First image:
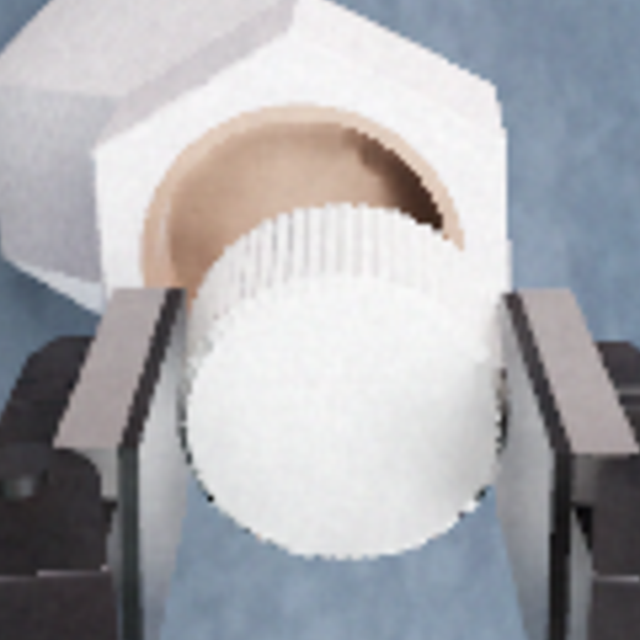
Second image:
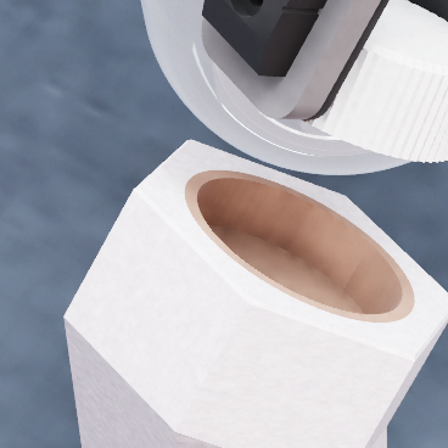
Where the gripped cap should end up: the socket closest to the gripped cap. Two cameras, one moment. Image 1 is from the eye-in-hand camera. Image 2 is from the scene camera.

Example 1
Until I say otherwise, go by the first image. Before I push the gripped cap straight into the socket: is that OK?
No. Tilt the gripped cap's rear end 7° nearer to the camera, pivoting on its leading end. Shift the gripped cap 5.4 mm to the left and 1.1 mm further from the camera. Then push it straight in.
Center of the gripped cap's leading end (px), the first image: (344, 344)
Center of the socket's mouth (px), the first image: (301, 260)
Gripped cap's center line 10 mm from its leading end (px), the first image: (342, 403)
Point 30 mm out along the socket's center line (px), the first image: (284, 378)
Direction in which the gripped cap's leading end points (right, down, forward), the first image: [0.04, -0.33, 0.94]
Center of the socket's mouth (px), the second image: (300, 245)
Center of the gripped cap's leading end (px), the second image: (353, 110)
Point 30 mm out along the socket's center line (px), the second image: (398, 72)
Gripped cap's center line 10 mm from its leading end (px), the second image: (380, 47)
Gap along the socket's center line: 23.4 mm
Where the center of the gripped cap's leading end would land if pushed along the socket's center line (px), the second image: (276, 245)
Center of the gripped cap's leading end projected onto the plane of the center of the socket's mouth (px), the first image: (350, 256)
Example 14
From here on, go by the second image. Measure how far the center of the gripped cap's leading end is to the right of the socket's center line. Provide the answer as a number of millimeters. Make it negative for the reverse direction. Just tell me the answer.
-2.9
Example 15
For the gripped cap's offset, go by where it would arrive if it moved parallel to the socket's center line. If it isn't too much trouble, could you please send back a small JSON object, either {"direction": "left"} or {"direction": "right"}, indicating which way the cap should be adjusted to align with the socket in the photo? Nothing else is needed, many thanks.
{"direction": "right"}
